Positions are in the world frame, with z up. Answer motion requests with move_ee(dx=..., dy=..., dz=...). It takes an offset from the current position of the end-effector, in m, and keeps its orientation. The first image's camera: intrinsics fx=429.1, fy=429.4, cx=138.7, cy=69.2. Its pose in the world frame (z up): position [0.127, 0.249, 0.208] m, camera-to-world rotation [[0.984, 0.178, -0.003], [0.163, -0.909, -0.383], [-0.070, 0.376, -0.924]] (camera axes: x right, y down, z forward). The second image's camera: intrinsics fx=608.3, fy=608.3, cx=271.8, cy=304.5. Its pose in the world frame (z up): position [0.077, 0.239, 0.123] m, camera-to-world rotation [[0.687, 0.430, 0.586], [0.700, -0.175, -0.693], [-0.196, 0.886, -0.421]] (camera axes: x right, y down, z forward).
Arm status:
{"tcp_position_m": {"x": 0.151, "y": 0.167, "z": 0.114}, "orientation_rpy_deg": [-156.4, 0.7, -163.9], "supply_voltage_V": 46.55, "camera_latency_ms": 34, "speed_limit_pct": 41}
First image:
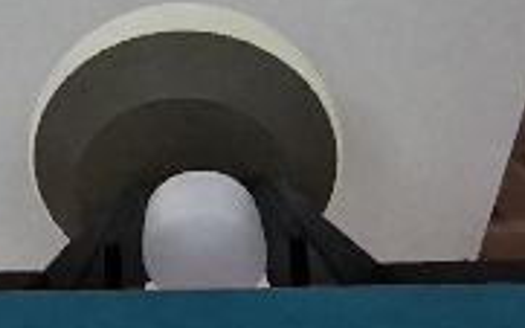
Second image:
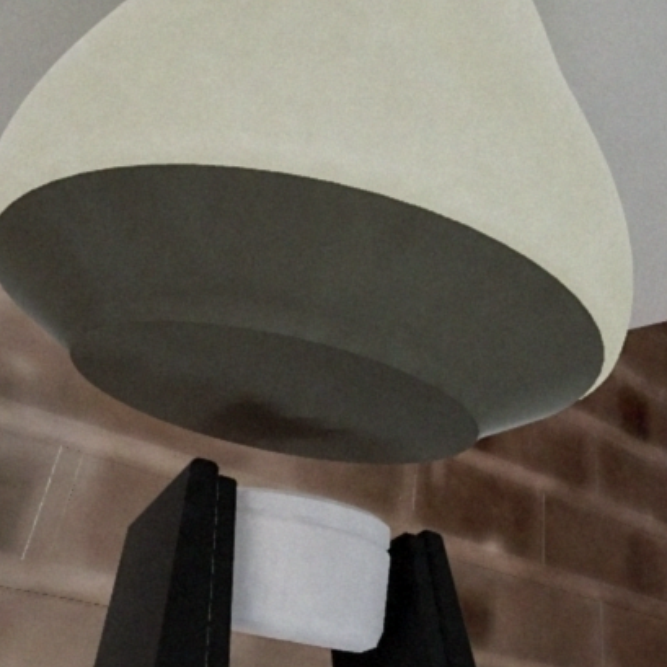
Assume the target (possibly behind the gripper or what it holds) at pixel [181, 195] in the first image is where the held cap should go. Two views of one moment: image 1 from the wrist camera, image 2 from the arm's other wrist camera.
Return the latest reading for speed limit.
41%
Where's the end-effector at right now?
{"x": 0.151, "y": 0.167, "z": 0.114}
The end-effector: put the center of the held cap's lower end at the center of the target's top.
move_ee(dx=-0.004, dy=-0.006, dz=-0.016)
